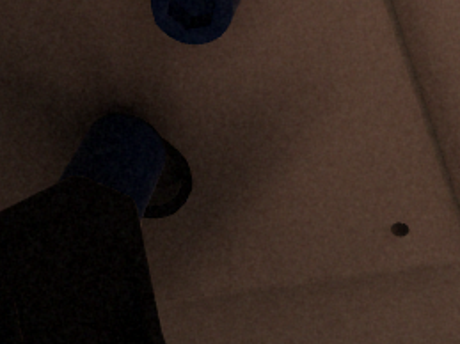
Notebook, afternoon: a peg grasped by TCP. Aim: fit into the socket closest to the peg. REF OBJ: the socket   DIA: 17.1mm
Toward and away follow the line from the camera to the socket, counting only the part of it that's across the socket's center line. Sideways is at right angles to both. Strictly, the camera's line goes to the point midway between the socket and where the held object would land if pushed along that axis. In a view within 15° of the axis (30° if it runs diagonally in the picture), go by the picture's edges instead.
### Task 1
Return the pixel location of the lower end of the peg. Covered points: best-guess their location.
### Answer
(126, 147)
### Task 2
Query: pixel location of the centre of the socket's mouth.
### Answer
(140, 175)
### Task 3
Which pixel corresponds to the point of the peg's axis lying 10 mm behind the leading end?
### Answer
(111, 177)
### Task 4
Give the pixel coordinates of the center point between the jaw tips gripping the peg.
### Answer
(67, 220)
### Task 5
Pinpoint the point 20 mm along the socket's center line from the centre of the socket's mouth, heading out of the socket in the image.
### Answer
(109, 237)
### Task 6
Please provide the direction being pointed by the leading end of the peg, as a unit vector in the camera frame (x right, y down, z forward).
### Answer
[0.27, -0.51, 0.82]
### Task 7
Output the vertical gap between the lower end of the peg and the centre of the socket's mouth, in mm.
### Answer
4.9 mm
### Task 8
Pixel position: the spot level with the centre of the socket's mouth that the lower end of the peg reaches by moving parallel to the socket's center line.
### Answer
(133, 134)
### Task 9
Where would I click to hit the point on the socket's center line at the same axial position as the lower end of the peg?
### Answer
(133, 189)
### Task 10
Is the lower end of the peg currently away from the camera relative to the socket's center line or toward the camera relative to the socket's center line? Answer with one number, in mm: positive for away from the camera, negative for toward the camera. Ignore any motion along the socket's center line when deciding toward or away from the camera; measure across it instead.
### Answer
-8.5
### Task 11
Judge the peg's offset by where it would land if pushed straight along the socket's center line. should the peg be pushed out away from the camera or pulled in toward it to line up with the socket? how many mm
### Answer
pushed out away from the camera, 8.5 mm
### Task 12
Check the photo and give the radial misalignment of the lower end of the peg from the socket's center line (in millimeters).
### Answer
9.8 mm
